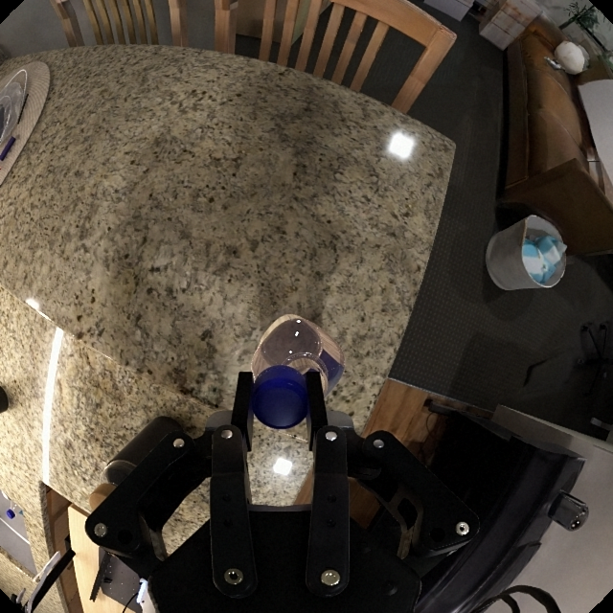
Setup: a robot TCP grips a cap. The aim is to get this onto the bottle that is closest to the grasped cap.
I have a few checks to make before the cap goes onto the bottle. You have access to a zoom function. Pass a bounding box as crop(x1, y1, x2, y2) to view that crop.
crop(170, 310, 350, 490)
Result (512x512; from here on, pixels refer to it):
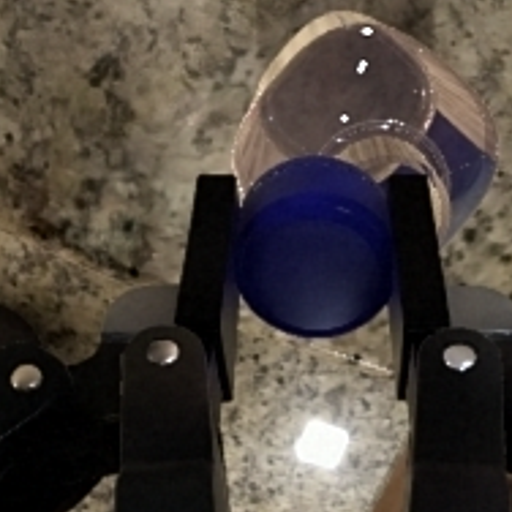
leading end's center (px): [316, 227]
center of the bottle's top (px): [389, 215]
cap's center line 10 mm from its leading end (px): [316, 250]
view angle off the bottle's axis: 17°
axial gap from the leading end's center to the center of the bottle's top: 8.1 mm
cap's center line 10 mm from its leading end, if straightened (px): [317, 243]
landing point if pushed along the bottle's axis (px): [315, 216]

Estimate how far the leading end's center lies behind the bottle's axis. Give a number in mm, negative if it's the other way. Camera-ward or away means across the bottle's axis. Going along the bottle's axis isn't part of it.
-3.0

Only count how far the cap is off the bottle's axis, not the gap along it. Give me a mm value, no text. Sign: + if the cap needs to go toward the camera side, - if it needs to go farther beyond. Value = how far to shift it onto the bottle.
-3.0

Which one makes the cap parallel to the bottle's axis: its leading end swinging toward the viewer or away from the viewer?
away

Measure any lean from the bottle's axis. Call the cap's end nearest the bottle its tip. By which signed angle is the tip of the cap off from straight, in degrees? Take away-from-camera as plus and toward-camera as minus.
-7°
